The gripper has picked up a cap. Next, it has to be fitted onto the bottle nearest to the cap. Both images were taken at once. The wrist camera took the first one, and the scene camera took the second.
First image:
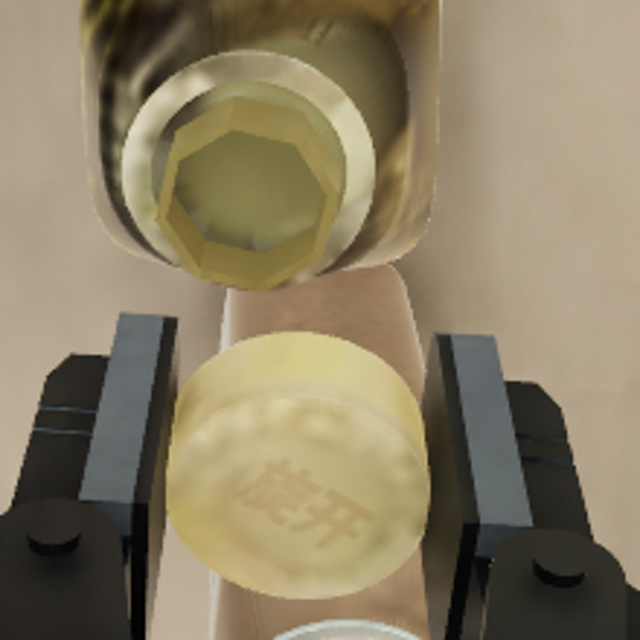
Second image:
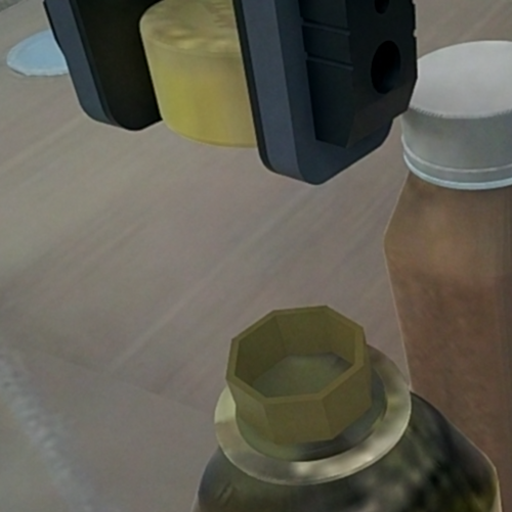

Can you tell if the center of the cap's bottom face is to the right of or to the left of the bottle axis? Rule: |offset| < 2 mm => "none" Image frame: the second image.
Right
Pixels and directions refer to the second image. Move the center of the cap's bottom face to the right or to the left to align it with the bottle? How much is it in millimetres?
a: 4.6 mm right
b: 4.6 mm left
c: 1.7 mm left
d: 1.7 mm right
b
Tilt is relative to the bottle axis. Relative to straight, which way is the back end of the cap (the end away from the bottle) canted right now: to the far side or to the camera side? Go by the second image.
Far side
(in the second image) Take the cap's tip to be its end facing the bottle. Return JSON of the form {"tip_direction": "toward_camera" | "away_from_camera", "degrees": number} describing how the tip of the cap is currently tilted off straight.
{"tip_direction": "toward_camera", "degrees": 6}
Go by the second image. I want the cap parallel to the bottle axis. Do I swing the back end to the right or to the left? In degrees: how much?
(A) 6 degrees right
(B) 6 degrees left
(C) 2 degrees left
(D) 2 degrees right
B
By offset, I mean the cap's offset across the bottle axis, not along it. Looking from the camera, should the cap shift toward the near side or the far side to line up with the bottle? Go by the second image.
Near side
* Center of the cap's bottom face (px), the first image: (295, 432)
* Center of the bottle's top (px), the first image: (246, 208)
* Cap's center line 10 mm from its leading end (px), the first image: (293, 485)
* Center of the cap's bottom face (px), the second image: (262, 110)
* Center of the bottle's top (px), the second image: (296, 351)
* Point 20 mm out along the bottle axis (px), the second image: (270, 259)
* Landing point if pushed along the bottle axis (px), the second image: (307, 290)
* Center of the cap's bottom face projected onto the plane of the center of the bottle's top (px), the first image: (302, 307)
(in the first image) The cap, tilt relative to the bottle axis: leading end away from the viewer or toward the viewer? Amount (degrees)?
Toward, 8 degrees
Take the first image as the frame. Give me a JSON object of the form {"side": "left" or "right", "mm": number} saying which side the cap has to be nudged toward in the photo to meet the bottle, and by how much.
{"side": "left", "mm": 8.8}
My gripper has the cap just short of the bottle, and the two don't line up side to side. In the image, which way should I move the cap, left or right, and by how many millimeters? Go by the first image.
Left, 8.8 mm
